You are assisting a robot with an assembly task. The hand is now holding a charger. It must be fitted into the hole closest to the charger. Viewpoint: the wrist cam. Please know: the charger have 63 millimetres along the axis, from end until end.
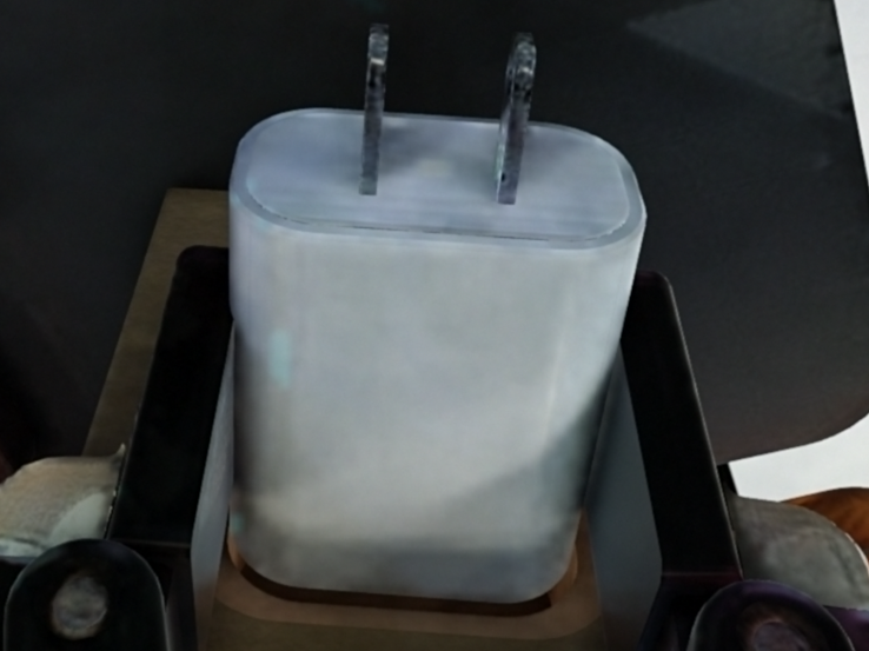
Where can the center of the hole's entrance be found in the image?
[401, 523]
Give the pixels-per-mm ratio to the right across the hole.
8.6
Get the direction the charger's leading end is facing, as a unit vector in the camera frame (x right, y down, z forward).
[-0.04, 0.85, 0.53]
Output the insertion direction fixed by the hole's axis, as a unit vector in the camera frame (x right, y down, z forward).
[-0.03, 0.86, 0.51]
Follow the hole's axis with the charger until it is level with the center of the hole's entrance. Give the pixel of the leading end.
[398, 522]
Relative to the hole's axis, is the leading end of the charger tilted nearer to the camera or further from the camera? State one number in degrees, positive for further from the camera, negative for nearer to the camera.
1
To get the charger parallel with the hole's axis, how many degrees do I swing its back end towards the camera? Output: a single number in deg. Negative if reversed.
-1
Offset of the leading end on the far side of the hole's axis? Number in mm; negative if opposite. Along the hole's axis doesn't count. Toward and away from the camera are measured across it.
0.1
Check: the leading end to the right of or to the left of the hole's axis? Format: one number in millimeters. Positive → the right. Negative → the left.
-0.3
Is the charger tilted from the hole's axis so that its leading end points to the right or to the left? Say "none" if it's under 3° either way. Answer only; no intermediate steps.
none
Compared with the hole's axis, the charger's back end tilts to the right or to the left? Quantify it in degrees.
right, 1°
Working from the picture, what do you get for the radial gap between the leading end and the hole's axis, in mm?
0.3 mm
